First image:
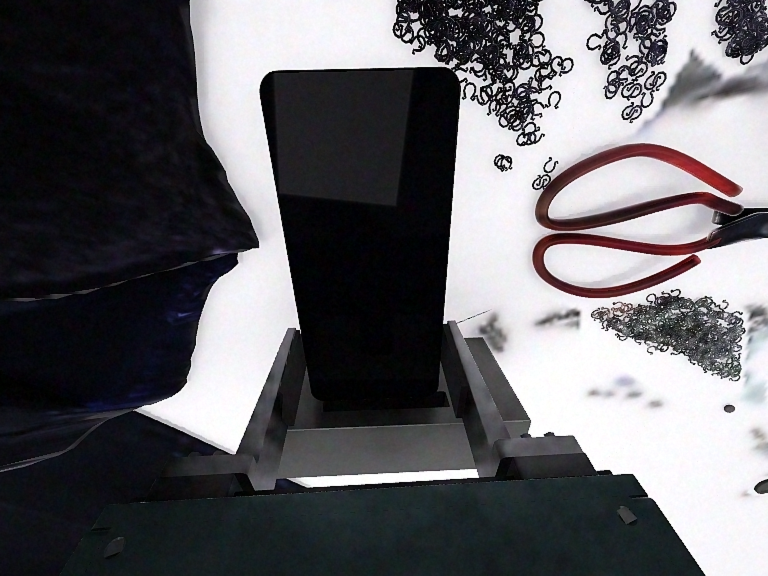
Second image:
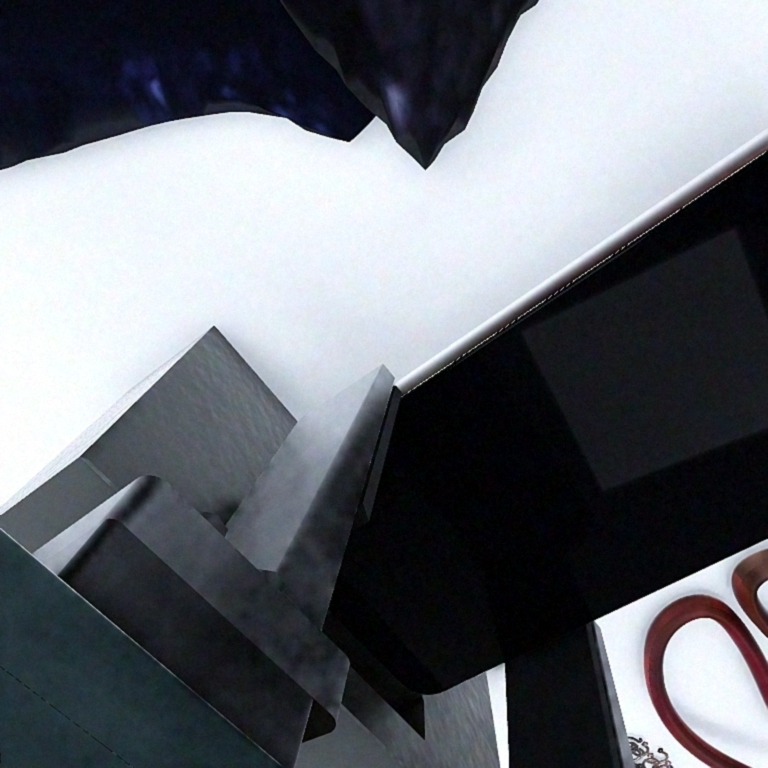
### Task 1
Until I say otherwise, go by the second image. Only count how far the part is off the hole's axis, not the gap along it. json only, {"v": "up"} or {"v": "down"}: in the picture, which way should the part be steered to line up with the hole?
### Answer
{"v": "down"}
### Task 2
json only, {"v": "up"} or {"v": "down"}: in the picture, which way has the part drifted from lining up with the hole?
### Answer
{"v": "up"}
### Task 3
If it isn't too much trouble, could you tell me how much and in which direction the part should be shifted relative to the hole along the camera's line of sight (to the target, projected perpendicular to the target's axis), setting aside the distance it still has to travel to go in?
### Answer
2 mm toward the camera
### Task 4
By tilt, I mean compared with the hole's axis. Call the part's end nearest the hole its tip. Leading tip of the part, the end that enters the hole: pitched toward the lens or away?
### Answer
Away
